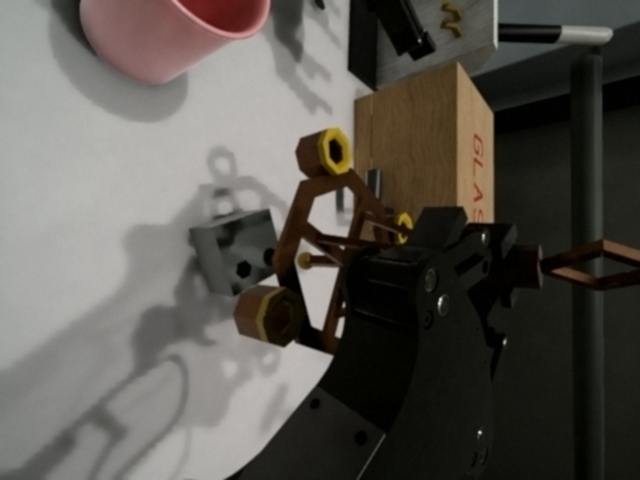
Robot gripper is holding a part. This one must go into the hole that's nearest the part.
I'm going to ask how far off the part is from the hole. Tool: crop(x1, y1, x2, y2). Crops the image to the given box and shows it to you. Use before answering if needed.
crop(230, 180, 360, 310)
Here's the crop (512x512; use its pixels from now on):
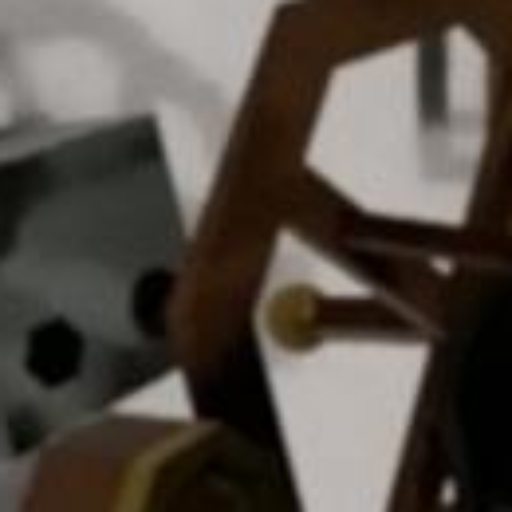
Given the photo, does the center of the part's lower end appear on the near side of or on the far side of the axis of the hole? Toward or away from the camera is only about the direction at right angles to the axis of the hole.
far side
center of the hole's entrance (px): (158, 303)
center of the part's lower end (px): (274, 317)
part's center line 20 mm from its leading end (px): (364, 319)
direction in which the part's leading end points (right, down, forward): [-0.76, 0.03, 0.65]
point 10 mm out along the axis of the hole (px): (194, 304)
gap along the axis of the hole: 26.9 mm
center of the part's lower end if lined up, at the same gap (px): (261, 308)
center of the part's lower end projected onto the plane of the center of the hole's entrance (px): (171, 311)
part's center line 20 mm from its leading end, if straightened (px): (363, 322)
